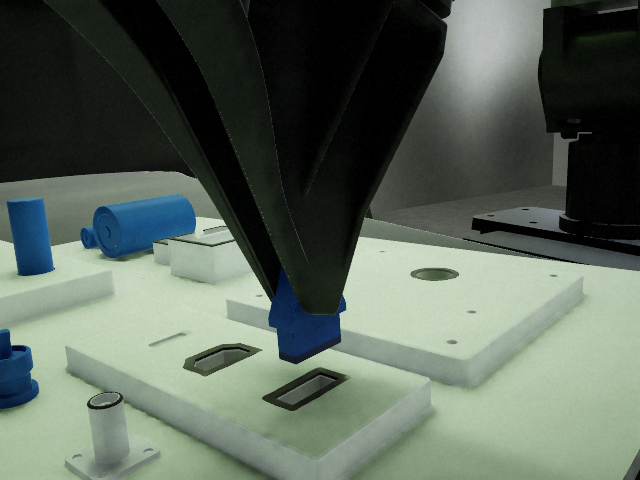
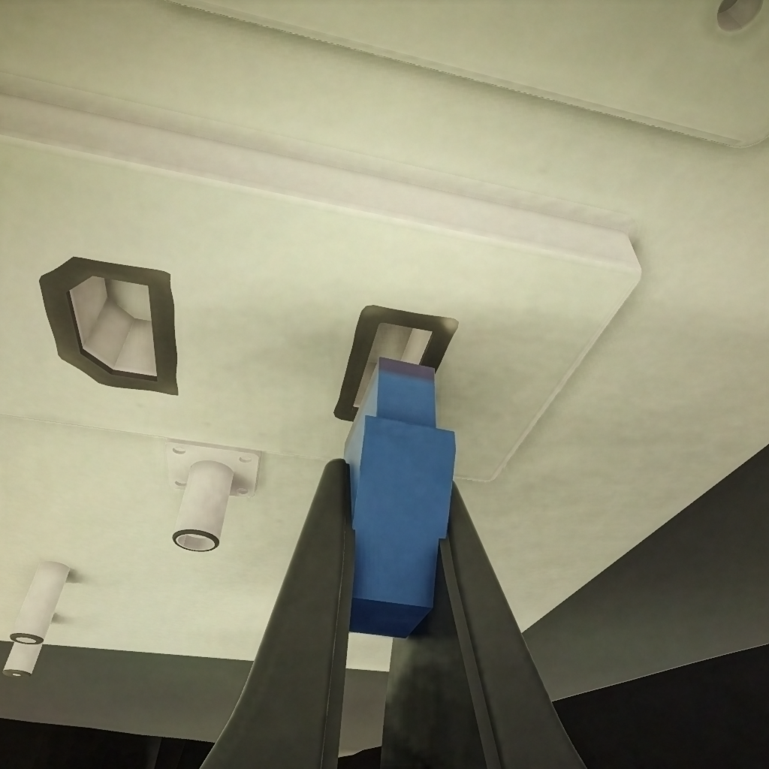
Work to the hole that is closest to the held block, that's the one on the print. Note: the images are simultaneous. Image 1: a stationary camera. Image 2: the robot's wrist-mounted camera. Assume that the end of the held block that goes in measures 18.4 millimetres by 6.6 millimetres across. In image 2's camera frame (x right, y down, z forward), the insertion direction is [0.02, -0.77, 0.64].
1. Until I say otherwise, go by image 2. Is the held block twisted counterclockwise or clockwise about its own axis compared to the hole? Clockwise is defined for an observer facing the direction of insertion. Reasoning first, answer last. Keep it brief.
Across its leading end, its midline runs from (360, 404) to (410, 413)
Matched to the hole, that would run from (360, 404) to (411, 413)
So it's rolled about 2° clockwise
=> Clockwise
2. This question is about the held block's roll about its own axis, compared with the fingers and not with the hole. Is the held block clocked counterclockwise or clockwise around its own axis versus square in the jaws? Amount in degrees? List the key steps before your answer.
Across its leading end, its midline runs from (360, 404) to (410, 413)
Square in the fingers, that would run from (360, 404) to (411, 413)
So it's rolled about 2° clockwise
=> Clockwise, 2°
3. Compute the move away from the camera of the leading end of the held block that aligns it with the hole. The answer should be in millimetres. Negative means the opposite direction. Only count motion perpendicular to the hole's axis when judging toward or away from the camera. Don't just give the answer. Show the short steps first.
Image 2: leading end at (385, 408), hole at (389, 374)
Image 1: leading end at (311, 350), hole at (307, 387)
Let g be the gap along the axis, d the offset away from image 2's camera, and s the offset to the right in image 2
s ≈ -0.4 mm
In image 2 it looks 4.3 mm out along the axis: 0.75 g + 0.66 d = 4.3
In image 1 it looks 10.0 mm out along the axis: 0.9 g - 0.38 d - 0.23 s = 10.0
Solving: g = 9.3 mm, d = -4.1 mm
=> 4.1
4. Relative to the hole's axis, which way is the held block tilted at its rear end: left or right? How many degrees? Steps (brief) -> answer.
Leading end at (385, 408)
20 mm back along its center line: (380, 562)
If it were straight, that would be at (383, 562)
The difference has a component of 3.0 px left
At about 9.66 px/mm, that's 3.0 / 9.66 = 0.3 mm
Its rear end leans asin(0.3 / 20) = 1° that way, so its leading end points right
=> Left, 1°
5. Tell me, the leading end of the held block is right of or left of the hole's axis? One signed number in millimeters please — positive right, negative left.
-0.4
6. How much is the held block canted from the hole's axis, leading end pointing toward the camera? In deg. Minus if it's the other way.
0
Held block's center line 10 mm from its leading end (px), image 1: (308, 316)
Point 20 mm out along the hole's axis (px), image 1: (303, 318)
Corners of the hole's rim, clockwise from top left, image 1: (272, 397), (319, 371), (339, 378), (292, 405)
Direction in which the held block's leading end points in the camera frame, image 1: [0.07, 0.98, 0.21]
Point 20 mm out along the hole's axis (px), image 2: (388, 501)
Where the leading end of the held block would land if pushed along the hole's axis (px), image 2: (386, 354)
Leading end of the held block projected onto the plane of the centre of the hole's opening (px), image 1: (312, 381)
